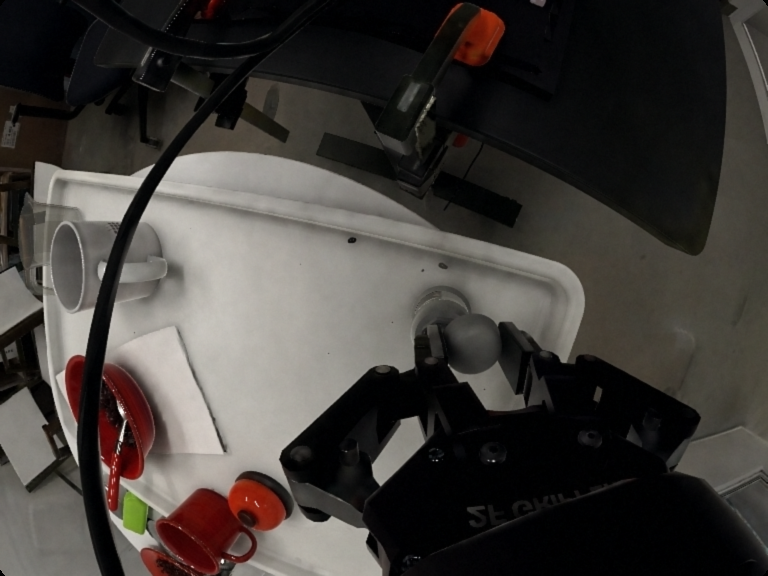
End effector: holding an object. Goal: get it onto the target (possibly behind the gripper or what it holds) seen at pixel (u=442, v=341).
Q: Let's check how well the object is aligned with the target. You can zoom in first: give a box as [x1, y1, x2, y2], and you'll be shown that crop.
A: [380, 230, 550, 400]
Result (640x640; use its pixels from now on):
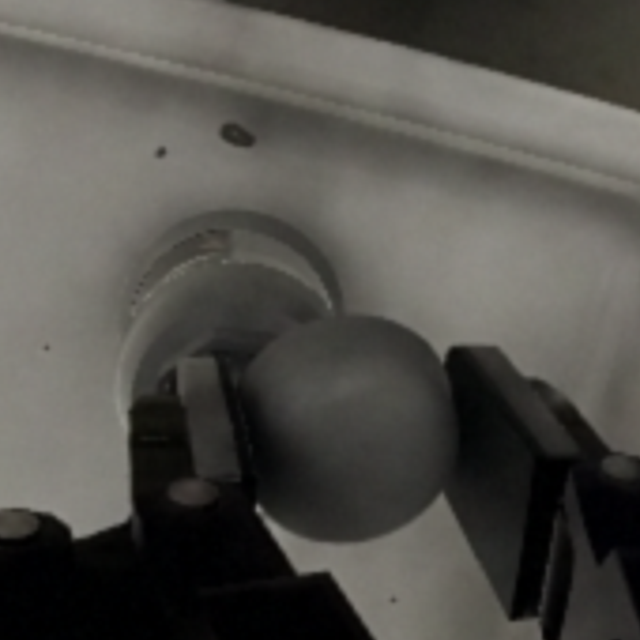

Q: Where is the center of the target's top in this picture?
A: [234, 421]

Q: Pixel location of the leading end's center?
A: [340, 417]

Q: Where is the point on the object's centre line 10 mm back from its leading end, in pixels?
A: [354, 457]

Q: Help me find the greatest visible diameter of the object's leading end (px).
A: 229 px

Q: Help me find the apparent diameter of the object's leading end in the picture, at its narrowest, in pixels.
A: 190 px

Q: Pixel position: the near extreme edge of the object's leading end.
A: [328, 316]

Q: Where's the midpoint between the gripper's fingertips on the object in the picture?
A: [333, 420]

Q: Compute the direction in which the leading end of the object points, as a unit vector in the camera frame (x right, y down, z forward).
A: [0.05, -0.38, 0.92]

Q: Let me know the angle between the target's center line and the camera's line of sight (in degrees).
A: 17.0 degrees

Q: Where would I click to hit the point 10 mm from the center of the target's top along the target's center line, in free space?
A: [235, 442]

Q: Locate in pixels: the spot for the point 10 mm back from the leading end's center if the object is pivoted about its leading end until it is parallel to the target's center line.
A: [347, 439]

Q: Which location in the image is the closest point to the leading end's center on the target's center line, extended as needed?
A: [235, 439]

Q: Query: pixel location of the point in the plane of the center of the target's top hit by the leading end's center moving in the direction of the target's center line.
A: [335, 399]

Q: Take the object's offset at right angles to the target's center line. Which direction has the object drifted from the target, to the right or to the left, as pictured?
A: It has drifted to the right.

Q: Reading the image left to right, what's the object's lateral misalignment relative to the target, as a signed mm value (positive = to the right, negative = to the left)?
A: +14.7 mm

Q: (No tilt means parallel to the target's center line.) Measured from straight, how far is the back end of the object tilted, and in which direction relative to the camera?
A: 15.5°, away from the camera

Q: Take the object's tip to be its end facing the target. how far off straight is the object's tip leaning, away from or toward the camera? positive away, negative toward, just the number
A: -15.5°

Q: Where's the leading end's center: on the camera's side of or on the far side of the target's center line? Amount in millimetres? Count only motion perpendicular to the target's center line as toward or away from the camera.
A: camera's side, 0.6 mm
